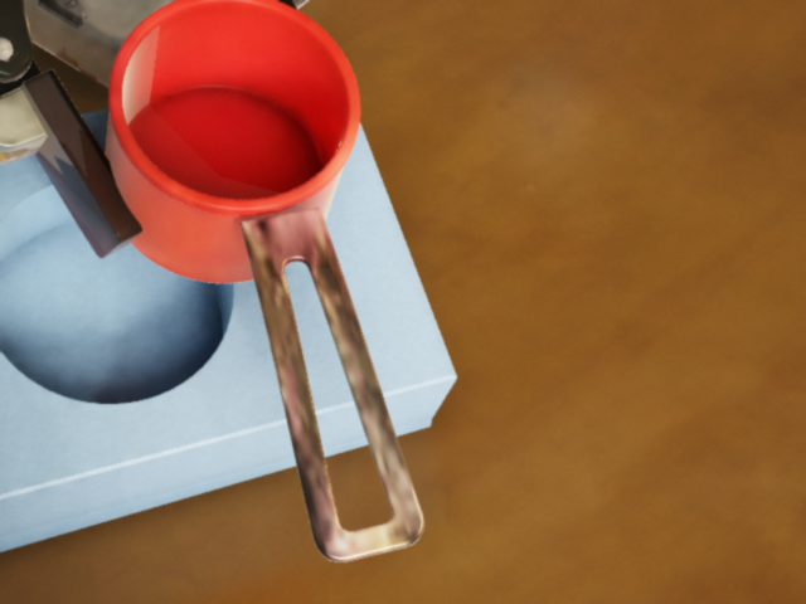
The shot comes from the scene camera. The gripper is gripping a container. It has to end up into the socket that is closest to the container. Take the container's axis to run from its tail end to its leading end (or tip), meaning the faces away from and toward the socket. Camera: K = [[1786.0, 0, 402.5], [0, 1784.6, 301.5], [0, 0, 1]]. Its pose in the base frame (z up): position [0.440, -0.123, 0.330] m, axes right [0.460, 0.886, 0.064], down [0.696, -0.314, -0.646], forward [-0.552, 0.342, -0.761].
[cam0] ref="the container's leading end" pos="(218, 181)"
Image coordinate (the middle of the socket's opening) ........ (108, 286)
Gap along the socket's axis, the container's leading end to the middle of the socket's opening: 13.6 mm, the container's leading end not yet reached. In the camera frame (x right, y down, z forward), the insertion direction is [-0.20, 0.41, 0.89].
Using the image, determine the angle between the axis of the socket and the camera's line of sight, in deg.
25°
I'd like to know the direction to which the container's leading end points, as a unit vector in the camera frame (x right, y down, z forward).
[-0.19, 0.40, 0.90]
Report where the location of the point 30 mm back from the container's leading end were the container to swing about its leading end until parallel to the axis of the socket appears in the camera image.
(234, 111)
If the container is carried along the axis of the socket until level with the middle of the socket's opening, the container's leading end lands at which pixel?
(212, 209)
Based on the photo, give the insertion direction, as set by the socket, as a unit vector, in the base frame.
[-0.30, 0.00, -0.95]
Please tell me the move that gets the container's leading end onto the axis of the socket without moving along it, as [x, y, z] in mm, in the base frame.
[9.3, -28.4, -2.9]
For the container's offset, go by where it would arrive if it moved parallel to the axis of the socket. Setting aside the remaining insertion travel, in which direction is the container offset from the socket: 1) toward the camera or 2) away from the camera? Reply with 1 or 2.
2
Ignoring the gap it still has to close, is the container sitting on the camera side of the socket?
No
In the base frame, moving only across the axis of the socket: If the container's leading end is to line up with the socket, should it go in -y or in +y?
-y
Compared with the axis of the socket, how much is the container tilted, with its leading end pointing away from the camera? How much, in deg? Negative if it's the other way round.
1
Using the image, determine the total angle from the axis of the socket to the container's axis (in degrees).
1°
